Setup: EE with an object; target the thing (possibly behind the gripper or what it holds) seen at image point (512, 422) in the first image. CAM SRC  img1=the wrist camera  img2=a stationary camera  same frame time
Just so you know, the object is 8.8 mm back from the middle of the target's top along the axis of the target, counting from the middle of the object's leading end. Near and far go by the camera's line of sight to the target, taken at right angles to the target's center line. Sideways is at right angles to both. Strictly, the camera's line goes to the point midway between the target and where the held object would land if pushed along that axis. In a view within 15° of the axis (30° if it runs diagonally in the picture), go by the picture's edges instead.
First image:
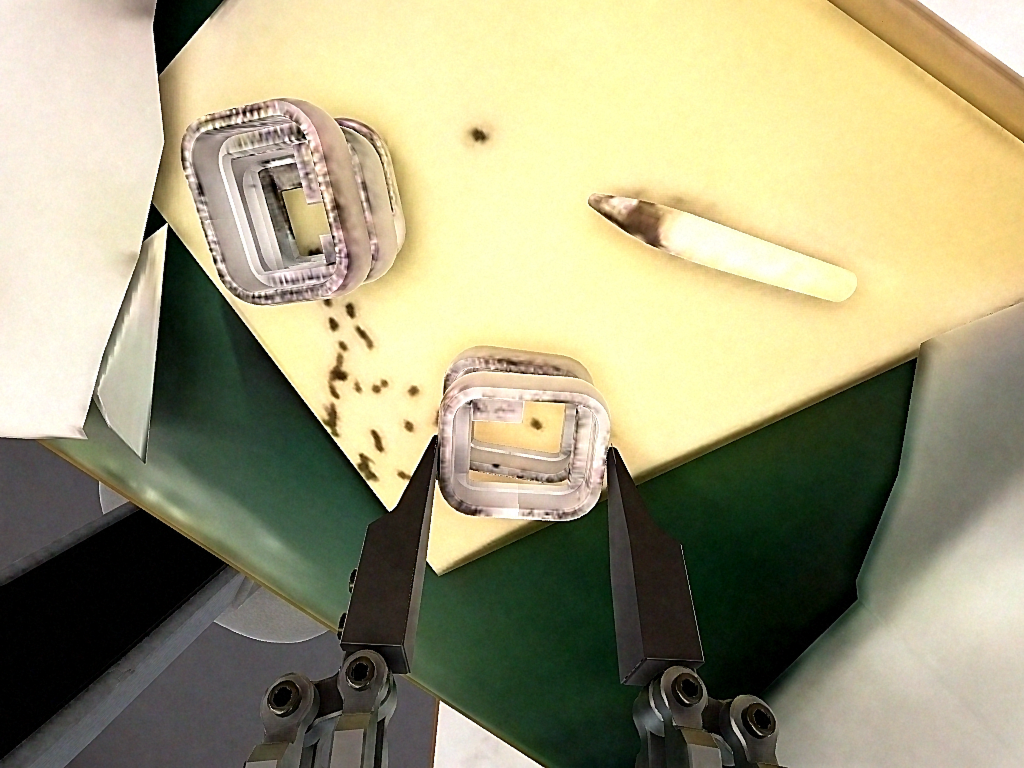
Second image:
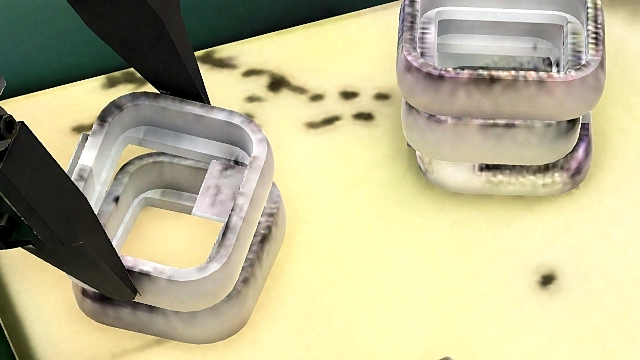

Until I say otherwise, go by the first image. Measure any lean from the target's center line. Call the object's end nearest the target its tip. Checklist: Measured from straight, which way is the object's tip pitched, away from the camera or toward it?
The tip is pitched 7° away from the camera.
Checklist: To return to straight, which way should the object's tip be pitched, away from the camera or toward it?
The tip should be pitched 7° toward the camera.
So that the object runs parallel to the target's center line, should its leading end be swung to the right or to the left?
Right
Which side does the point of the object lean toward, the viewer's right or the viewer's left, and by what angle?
The viewer's left, 11°
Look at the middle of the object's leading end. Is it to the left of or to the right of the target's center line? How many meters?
Right, 0.0049 m
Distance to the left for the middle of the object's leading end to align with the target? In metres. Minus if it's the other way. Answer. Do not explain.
0.0049
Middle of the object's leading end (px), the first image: x=521, y=440
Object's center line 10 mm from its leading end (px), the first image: x=523, y=454
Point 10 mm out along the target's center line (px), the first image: x=506, y=435
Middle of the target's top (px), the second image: x=179, y=226
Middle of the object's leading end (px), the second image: x=166, y=211
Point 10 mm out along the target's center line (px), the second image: x=177, y=195
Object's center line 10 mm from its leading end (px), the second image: x=163, y=187
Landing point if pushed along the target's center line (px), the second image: x=167, y=239
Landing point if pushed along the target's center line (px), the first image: x=526, y=428
